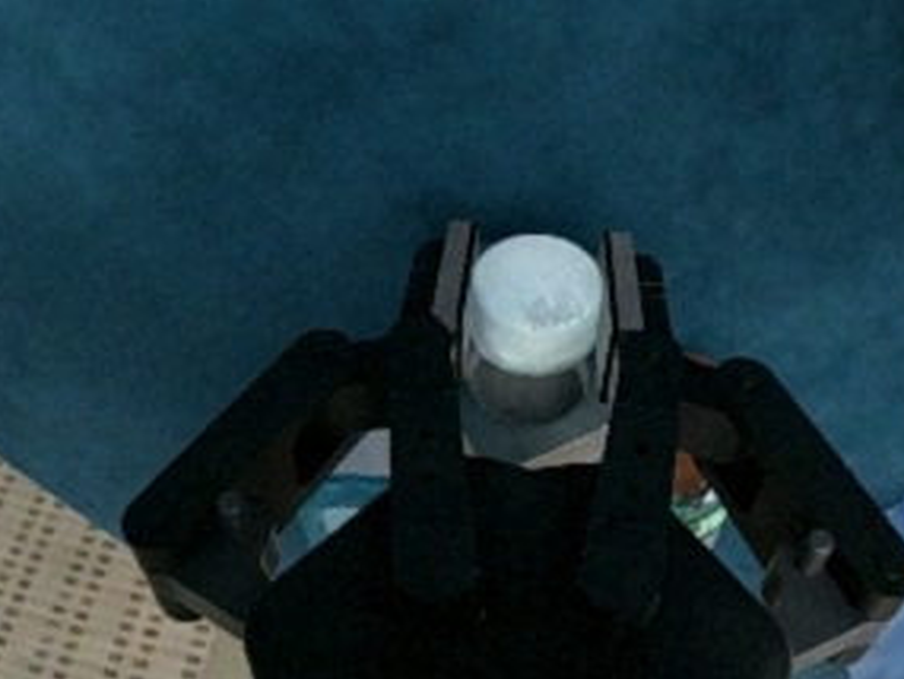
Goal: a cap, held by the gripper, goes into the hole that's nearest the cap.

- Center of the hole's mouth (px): (528, 372)
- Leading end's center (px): (533, 325)
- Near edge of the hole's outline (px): (522, 425)
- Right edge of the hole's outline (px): (588, 378)
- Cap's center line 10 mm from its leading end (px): (535, 297)
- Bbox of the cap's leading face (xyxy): [470, 278, 597, 376]
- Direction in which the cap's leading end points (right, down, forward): [-0.01, 0.70, 0.71]
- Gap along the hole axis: 21.9 mm
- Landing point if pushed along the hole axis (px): (528, 373)
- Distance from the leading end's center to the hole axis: 0.2 mm
